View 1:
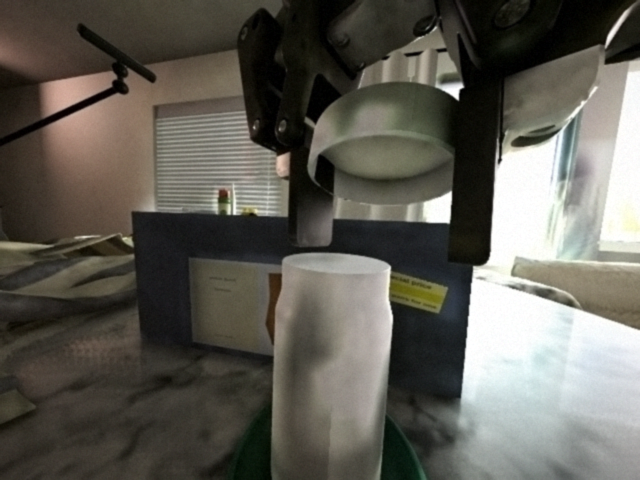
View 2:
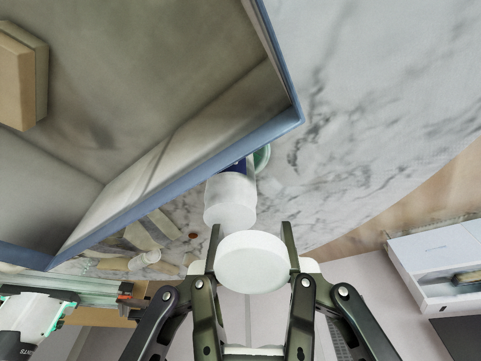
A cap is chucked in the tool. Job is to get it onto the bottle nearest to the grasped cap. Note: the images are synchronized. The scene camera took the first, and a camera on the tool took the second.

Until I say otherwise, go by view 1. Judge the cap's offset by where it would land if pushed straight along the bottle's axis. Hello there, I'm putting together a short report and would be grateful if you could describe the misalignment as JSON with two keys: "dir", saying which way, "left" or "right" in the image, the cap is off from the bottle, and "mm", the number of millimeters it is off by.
{"dir": "right", "mm": 14}

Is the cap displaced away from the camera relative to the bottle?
No

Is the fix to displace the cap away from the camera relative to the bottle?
Yes

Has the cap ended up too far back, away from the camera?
No

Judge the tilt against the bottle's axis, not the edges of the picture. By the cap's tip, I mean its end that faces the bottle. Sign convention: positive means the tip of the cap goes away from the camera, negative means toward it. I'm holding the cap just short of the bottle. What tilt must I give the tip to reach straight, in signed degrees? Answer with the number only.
13.1

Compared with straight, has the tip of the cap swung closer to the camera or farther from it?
closer

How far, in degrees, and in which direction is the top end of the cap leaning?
4.9° to the right

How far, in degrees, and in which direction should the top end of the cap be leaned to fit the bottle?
4.9° to the left
